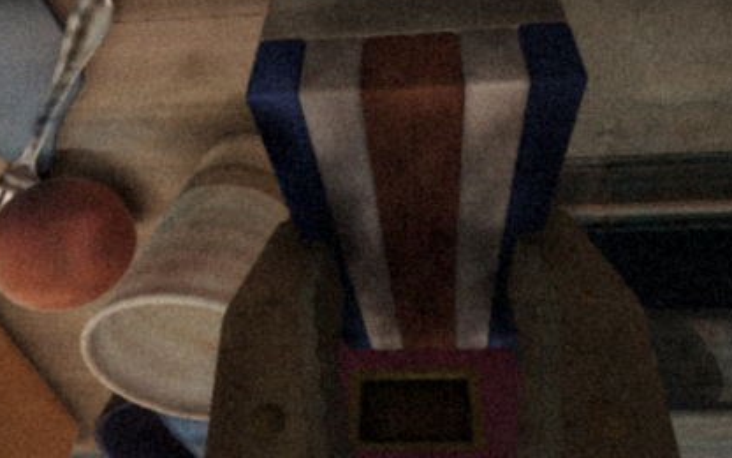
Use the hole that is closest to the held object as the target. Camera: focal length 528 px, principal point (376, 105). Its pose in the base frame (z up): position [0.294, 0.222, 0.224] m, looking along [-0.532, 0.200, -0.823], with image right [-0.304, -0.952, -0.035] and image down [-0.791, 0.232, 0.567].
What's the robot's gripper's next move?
Shift the held object 10.7 mm to the left and 1.5 mm toward the bottom of the picture. Then push it straight in.

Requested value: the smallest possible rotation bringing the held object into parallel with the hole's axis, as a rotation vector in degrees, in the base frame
[0, 0, 0]

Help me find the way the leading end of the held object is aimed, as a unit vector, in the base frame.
[-0.95, 0.21, -0.22]

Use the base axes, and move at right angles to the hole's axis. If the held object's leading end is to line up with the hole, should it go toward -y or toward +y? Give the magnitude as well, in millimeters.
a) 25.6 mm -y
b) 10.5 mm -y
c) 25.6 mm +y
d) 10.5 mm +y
d

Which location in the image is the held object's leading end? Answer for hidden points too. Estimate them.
(427, 304)

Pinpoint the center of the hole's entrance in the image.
(414, 406)

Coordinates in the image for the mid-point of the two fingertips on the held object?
(420, 199)

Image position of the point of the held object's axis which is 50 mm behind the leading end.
(422, 235)

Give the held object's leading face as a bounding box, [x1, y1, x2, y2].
[345, 262, 515, 351]

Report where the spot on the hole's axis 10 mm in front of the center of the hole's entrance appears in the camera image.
(413, 401)

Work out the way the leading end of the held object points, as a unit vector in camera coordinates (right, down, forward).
[0.09, 0.68, 0.73]

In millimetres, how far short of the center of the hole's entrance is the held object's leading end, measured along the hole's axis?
Can't tell exactly when looking along the axis: about 121 to 155 mm. A look from the side would help.

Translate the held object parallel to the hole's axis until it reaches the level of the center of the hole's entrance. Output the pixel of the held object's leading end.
(434, 403)

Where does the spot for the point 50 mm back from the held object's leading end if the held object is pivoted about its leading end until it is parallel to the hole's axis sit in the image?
(421, 234)

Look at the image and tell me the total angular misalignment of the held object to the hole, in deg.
0.5°
